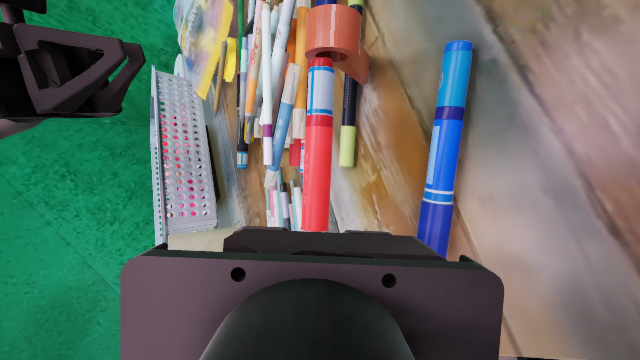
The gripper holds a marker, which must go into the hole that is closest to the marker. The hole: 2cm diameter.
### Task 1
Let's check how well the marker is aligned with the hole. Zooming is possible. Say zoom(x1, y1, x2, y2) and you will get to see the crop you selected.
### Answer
zoom(240, 0, 390, 150)
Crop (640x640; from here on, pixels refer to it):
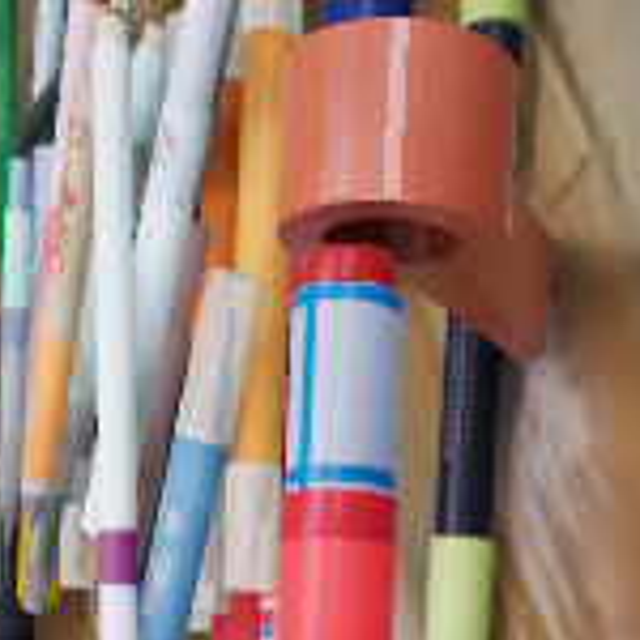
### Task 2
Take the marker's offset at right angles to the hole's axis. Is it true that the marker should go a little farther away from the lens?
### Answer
Yes
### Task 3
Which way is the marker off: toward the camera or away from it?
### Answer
Toward the camera, 5.7 mm.
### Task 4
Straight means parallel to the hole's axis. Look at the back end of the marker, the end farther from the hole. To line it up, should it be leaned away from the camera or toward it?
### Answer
Away
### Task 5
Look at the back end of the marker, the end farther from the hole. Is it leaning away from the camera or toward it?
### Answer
Toward it
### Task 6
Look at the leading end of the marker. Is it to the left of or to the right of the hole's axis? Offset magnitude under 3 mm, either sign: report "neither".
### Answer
left
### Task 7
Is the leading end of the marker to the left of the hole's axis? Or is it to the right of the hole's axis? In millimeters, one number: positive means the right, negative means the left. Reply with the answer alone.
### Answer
-5.6
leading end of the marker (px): [350, 259]
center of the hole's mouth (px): [391, 242]
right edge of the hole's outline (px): [462, 246]
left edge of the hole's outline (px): [320, 239]
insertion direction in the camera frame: [0.05, -0.99, -0.11]
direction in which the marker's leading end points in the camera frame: [0.04, -1.00, -0.04]
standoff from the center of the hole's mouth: 4.3 mm
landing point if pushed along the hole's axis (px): [352, 227]
